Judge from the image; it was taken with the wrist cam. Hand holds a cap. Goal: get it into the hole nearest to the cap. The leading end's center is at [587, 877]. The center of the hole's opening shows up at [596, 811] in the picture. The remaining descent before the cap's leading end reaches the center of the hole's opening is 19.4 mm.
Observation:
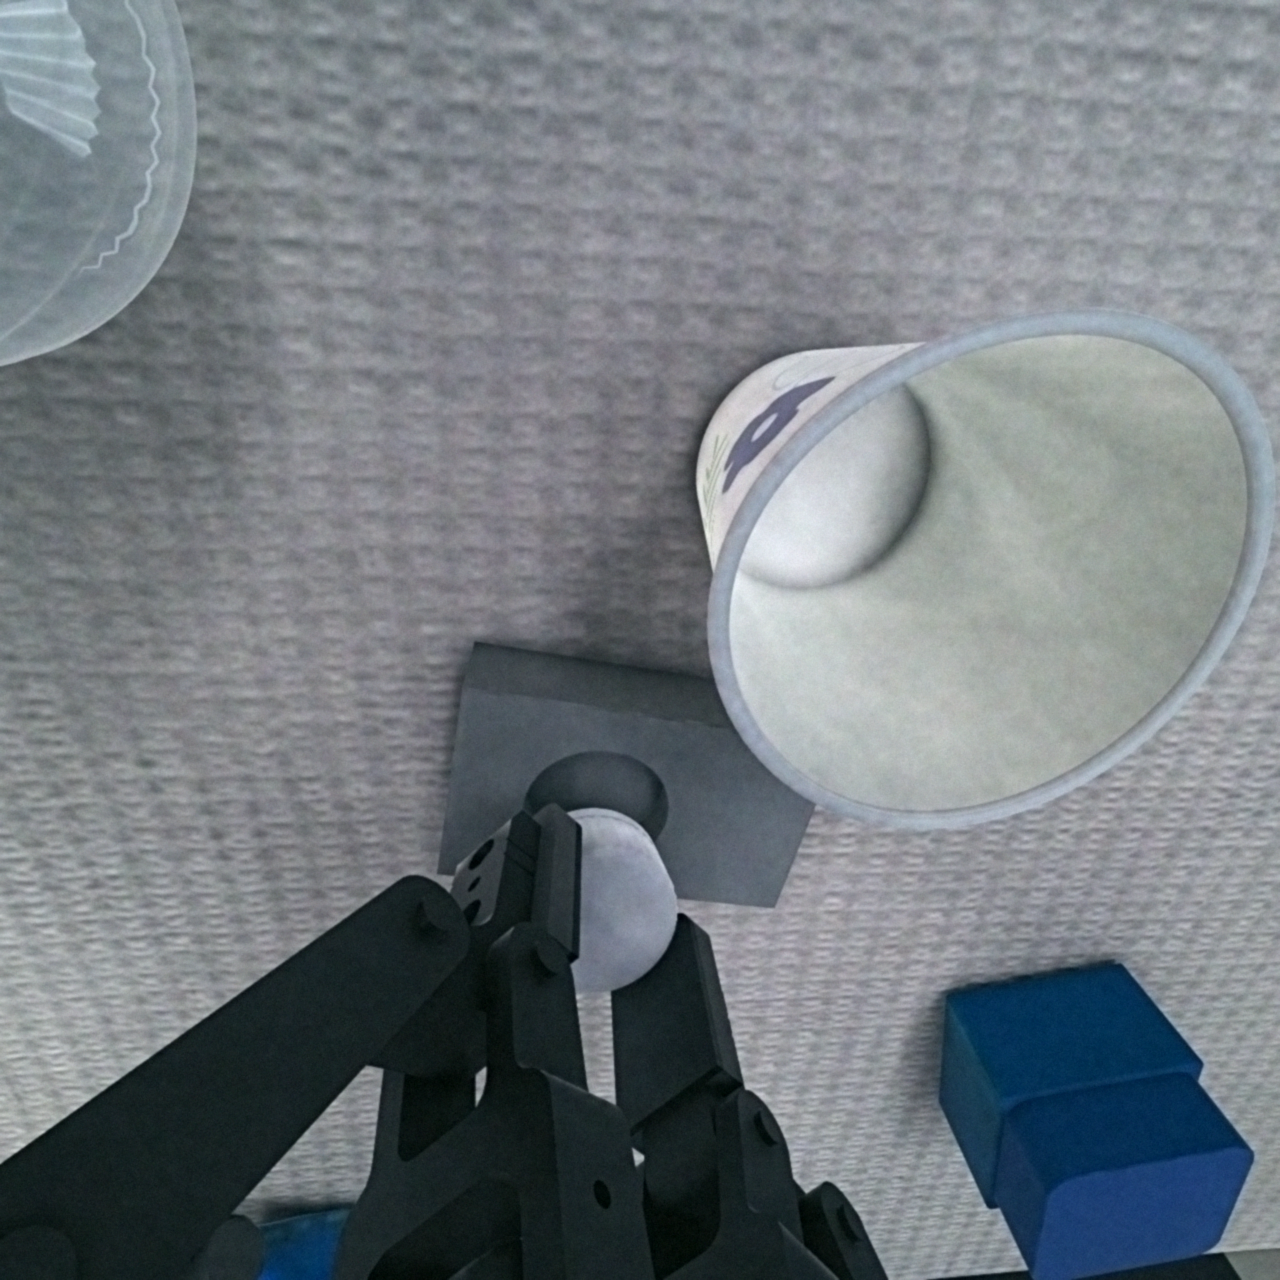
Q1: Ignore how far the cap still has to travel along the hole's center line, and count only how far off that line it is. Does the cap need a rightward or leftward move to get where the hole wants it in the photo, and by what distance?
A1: Rightward, 2.7 mm
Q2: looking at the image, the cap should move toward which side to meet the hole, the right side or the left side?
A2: the right side
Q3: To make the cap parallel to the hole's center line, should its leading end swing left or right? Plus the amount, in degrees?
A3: Right, 8 degrees
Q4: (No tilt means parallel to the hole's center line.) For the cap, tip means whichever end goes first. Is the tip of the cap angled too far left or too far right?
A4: Too far left
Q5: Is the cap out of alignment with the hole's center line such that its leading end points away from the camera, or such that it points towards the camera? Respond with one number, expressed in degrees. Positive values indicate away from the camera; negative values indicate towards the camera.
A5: +15
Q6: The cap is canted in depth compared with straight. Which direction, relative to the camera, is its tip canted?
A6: Away from the camera
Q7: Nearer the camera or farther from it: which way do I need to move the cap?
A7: Nearer the camera.
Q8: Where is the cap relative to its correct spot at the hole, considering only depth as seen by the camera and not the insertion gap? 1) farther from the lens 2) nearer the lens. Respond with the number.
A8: 1
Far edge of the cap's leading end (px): [592, 943]
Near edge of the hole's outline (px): [594, 750]
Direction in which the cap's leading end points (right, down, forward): [-0.22, -0.18, 0.96]
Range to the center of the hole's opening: 17.7 cm
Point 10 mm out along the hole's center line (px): [597, 840]
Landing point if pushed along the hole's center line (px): [585, 818]
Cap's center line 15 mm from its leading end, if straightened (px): [588, 933]
